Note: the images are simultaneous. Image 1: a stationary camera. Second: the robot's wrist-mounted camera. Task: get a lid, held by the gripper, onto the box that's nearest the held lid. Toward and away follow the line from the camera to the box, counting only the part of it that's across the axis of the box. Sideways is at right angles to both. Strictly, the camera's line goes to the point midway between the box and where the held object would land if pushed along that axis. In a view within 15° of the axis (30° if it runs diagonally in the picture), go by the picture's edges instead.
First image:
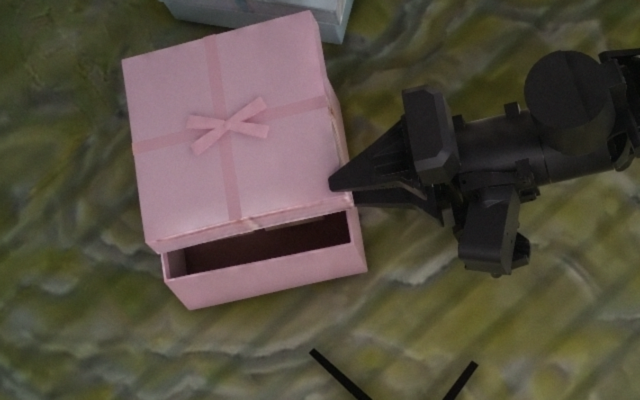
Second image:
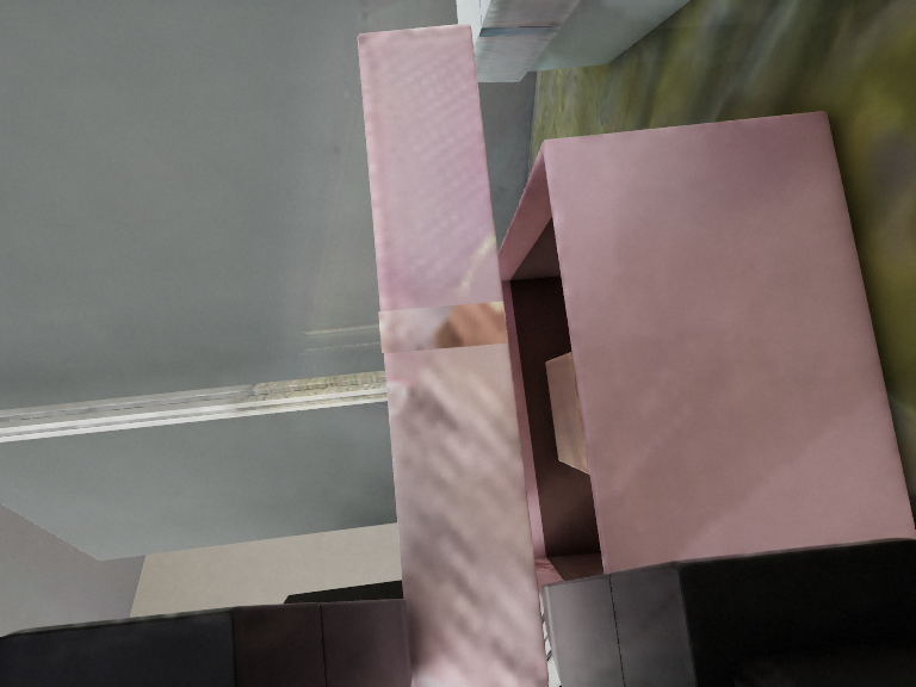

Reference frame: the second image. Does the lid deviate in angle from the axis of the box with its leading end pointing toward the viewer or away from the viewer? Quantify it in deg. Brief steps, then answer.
If it were straight, the lid would be seen about 83° from end-on
It's seen about 87° from end-on
Its back end leans 87 - 83 = 4° away from the viewer, so its leading end points toward the viewer
So: 4° toward
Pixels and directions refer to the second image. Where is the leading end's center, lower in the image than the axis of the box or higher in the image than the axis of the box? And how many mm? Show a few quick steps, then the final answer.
Leading end at (492, 357), box at (527, 419)
Gap along the axis ≈ 10.6 mm
Pushed straight on, it lands at (520, 354)
Its miss has a component of 66.0 px toward the top of the picture
Scale that way ≈ 2.69 px/mm
Offset = 66.0 / 2.69 = 24.5 mm
So: 24.5 mm higher
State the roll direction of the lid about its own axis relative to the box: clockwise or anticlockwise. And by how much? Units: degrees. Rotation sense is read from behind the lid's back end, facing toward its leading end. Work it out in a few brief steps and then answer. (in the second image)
Across its leading end, its midline runs from (470, 165) to (516, 570)
Matched to the box, that would run from (470, 164) to (516, 570)
So it's rolled about 1° anticlockwise
So: 1° anticlockwise
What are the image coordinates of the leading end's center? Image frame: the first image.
(240, 138)
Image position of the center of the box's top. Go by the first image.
(244, 173)
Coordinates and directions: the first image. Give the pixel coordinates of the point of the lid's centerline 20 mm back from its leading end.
(233, 129)
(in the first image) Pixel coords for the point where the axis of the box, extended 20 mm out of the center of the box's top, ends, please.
(239, 164)
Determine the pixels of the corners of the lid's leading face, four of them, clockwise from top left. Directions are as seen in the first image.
(131, 72), (320, 23), (354, 208), (157, 255)
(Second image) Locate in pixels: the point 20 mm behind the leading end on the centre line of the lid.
(439, 362)
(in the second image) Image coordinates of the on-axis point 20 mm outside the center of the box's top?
(474, 425)
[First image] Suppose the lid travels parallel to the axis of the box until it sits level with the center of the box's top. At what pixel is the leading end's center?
(243, 143)
